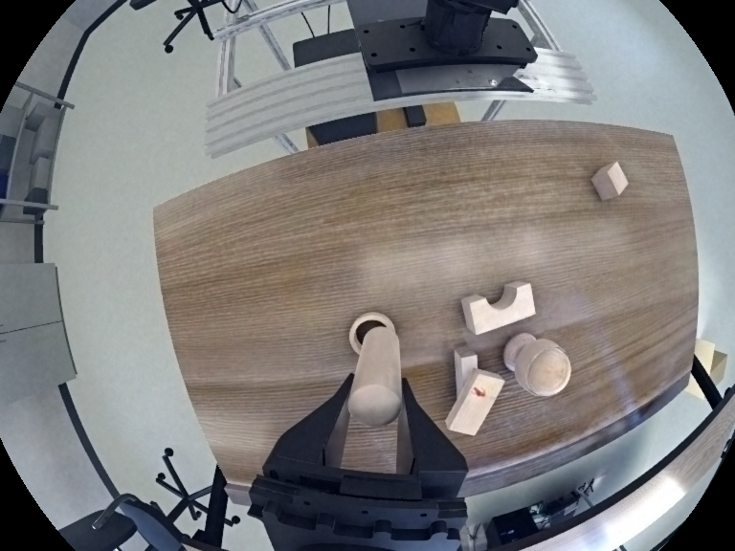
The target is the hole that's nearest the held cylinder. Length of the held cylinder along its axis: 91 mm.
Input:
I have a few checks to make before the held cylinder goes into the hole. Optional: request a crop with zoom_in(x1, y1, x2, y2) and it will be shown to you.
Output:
zoom_in(320, 320, 450, 450)
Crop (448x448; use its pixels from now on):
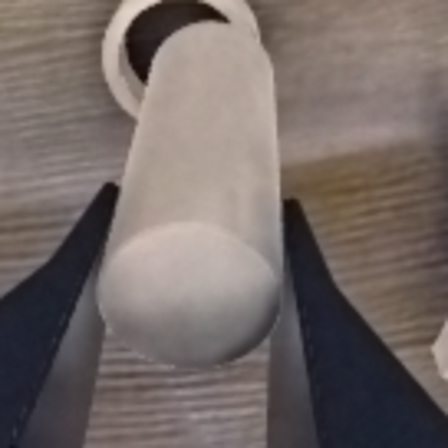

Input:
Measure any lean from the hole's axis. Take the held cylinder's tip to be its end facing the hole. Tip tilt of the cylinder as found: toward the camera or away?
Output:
As found, the tip is tilted 6° toward the camera.

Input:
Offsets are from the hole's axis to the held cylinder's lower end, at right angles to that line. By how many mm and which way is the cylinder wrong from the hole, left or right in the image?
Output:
8.6 mm right

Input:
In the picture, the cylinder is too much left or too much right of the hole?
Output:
Too much right

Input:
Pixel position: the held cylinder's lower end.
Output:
x=211, y=79

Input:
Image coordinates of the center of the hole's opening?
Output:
x=180, y=58

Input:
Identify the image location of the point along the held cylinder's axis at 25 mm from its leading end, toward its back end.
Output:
x=207, y=123

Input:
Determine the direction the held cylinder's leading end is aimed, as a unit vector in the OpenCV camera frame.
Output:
[0.08, -0.16, 0.98]

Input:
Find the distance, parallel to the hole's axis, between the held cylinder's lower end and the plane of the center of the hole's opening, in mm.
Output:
Hard to tell at this size: about 0 to 22 mm. A closer look would help.

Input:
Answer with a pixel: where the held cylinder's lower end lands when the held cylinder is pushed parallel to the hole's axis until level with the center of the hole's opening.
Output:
x=213, y=62
